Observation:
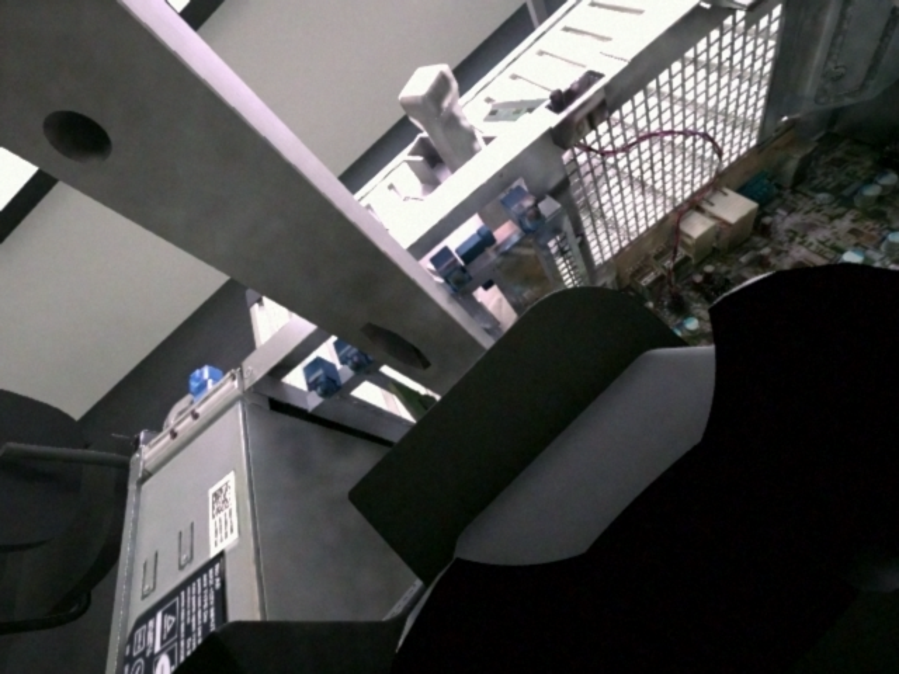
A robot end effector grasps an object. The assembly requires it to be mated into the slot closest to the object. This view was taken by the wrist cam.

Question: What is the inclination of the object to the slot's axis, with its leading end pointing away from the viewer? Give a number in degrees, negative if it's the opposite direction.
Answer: -8
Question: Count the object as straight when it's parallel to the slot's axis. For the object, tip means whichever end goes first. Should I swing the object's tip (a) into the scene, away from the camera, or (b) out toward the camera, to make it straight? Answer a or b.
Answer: a
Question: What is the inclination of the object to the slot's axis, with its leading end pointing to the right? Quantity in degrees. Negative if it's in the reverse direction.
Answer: -13
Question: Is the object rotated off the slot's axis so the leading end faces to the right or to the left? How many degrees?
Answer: Left, 13°
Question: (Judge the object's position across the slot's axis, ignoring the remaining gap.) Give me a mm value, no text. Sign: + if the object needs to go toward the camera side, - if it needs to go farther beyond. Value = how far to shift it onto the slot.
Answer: 10
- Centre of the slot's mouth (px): (399, 348)
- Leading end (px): (413, 391)
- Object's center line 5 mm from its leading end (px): (422, 402)
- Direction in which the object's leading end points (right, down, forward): [-0.62, -0.63, 0.46]
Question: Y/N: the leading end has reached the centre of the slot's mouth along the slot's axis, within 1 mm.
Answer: No
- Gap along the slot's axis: 10 mm
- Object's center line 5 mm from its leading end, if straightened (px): (419, 403)
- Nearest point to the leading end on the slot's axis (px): (411, 372)
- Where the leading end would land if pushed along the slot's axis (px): (402, 368)
